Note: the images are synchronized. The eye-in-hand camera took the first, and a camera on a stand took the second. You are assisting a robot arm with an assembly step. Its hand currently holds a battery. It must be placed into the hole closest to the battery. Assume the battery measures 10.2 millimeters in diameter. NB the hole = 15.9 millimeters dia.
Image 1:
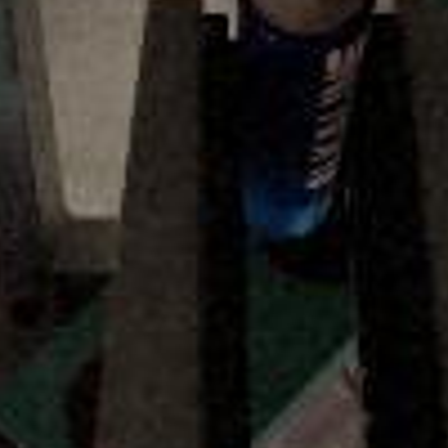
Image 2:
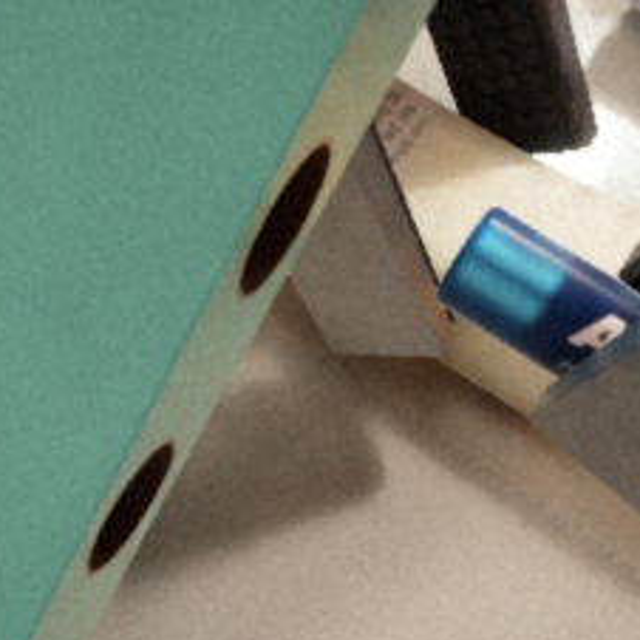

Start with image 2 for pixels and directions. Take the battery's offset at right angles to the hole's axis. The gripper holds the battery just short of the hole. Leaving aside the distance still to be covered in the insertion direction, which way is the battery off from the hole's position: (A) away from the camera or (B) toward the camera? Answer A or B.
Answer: A
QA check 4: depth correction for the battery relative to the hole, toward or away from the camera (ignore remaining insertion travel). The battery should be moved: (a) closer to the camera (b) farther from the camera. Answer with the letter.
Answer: a
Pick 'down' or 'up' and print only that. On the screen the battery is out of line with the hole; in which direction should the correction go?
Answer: down
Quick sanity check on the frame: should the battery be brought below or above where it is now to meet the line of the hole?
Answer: Below
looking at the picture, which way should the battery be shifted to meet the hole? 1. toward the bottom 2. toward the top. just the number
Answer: 1
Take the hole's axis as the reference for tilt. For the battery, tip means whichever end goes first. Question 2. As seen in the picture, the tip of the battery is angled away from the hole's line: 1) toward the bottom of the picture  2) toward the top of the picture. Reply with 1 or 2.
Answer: 2
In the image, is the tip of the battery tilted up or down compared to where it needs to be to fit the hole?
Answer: up
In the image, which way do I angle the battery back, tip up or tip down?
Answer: Tip down
